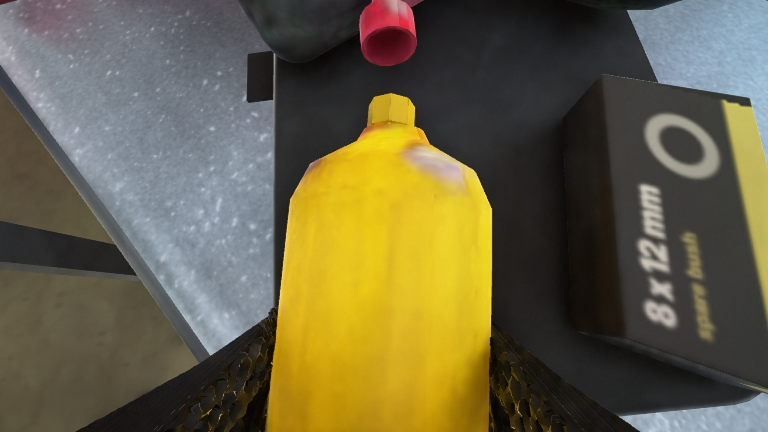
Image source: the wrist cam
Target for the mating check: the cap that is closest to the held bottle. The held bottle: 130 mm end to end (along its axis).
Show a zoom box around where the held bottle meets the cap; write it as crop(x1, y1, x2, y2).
crop(200, 0, 530, 330)
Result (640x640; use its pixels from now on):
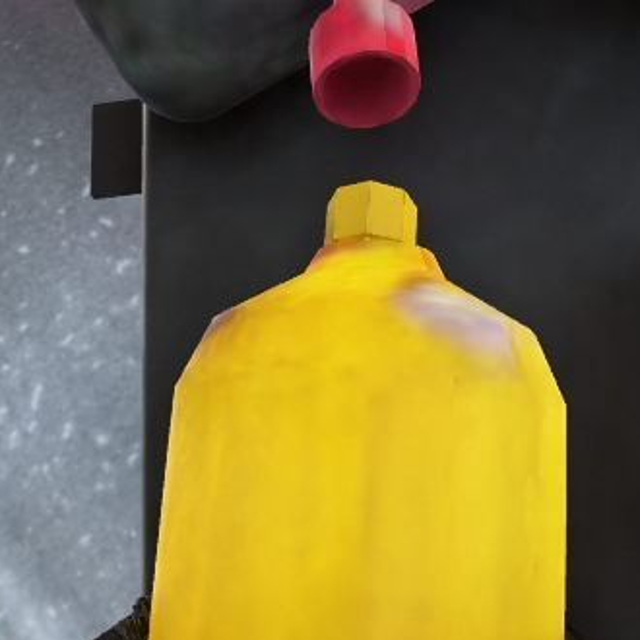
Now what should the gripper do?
Swing the held bottle's rear end 7.5° right, pivoting on its leading end. Shift the held bottle 2 mm away from the camera. Then guide it straight in.
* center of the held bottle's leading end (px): (372, 207)
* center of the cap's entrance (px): (366, 91)
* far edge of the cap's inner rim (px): (368, 123)
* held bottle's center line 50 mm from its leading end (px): (351, 500)
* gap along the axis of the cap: 25 mm
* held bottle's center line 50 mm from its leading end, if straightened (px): (393, 500)
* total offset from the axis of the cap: 2 mm
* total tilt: 7.5°
